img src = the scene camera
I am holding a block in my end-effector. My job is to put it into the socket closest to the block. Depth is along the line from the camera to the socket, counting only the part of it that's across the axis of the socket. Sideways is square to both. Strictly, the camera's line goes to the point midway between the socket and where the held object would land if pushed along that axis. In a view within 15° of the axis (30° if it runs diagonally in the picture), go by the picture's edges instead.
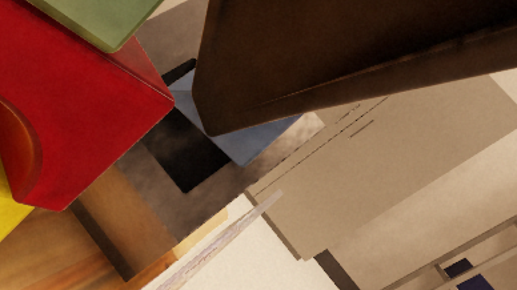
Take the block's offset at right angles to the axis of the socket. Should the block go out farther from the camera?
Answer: No
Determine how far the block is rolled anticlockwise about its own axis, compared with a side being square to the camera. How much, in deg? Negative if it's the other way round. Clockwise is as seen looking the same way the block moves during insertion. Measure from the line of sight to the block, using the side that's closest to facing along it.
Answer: -8
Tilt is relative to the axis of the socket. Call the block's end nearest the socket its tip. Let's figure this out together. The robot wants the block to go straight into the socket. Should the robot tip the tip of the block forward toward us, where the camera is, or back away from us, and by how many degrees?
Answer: Back away from us, 8 degrees.
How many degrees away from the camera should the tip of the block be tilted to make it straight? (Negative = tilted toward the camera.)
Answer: 8°
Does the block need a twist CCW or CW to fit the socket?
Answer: It needs a 6° twist CW.
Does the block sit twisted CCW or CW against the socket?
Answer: It sits twisted 6° CCW.
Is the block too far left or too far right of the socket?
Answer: right
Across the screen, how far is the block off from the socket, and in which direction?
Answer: 5.9 mm to the right
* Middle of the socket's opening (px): x=189, y=121
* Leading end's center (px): x=230, y=105
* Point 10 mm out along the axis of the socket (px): x=205, y=100
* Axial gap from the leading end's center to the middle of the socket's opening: 3.1 mm
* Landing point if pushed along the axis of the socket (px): x=225, y=112
